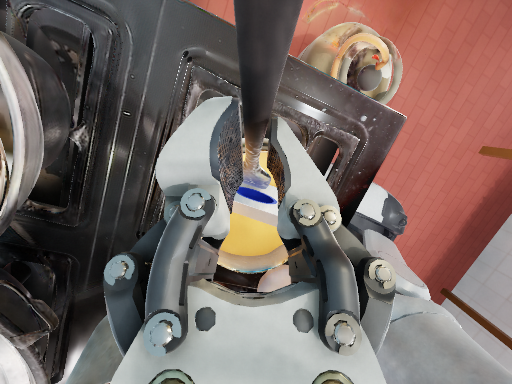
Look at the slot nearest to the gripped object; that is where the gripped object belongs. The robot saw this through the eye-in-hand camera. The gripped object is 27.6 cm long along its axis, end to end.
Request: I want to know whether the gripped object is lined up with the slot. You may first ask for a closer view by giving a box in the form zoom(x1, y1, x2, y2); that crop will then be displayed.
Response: zoom(150, 60, 320, 230)
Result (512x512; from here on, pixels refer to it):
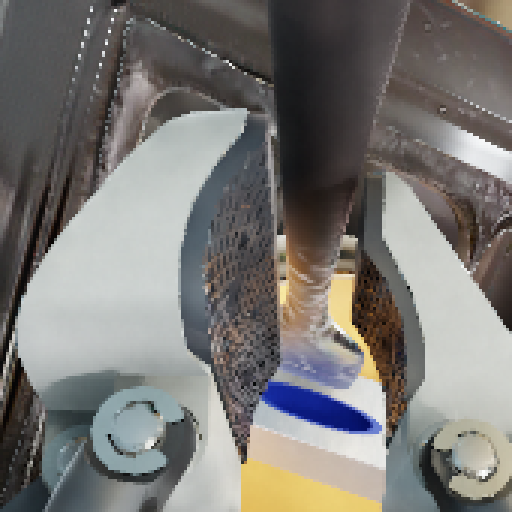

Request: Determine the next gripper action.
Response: Swing the gripped object's back end 8.5° away from the camera, pivoting on its leading end. Shift the gripped object 0.008 m right and 0.010 m toward the camera. Then guide it straight in.
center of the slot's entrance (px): [316, 407]
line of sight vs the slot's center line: 19.4°
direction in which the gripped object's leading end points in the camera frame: [-0.05, 0.20, 0.98]

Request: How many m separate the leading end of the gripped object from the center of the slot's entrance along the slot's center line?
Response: Hard to tell at this size: probably 0.000 to 0.013 m. A closer look would settle it.
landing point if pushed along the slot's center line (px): [300, 379]
